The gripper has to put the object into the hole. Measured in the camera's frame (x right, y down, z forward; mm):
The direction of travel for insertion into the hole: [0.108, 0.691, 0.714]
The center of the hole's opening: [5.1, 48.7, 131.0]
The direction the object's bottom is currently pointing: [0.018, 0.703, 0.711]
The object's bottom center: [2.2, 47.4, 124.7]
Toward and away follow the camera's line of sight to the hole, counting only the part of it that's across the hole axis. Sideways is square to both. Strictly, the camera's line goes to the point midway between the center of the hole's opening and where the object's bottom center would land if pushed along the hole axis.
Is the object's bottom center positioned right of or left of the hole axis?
left

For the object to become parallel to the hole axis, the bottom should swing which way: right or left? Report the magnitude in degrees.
5.2° right

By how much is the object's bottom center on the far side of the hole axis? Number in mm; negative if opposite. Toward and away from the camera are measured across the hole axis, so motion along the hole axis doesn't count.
-3.0
